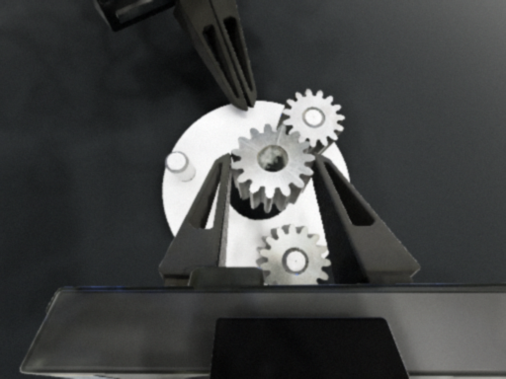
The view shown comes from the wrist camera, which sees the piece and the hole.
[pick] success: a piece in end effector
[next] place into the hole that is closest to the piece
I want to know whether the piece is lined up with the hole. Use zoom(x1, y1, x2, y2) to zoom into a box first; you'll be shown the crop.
zoom(200, 140, 330, 270)
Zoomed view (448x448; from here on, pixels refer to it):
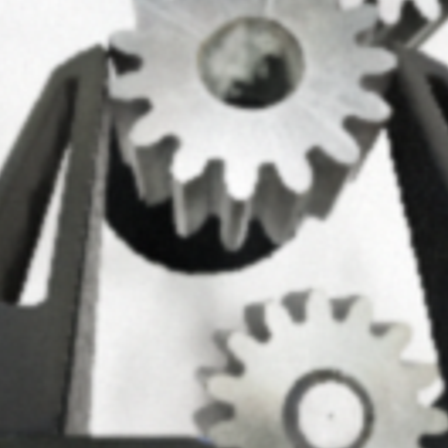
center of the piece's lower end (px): [241, 134]
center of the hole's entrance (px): [204, 154]
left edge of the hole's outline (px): [84, 153]
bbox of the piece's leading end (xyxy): [123, 31, 360, 249]
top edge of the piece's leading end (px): [238, 31]
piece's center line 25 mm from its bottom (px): [249, 65]
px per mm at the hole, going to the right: 4.7
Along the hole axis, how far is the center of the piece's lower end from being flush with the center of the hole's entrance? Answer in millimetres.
Hard to tell from nearly end-on: roughly 23 to 40 mm. A look from the side would help.
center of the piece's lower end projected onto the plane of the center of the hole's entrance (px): [224, 164]
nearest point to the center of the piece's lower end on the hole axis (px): [217, 123]
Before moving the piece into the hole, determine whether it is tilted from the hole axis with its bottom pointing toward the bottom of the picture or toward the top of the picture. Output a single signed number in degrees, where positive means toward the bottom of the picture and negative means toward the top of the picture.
9.6
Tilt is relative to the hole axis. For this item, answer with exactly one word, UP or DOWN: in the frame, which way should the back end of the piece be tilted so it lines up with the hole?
DOWN
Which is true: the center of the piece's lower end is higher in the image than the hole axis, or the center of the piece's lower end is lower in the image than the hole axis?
lower
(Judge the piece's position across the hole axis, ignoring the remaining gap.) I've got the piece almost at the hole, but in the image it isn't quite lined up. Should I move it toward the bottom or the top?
top
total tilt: 10.8 degrees
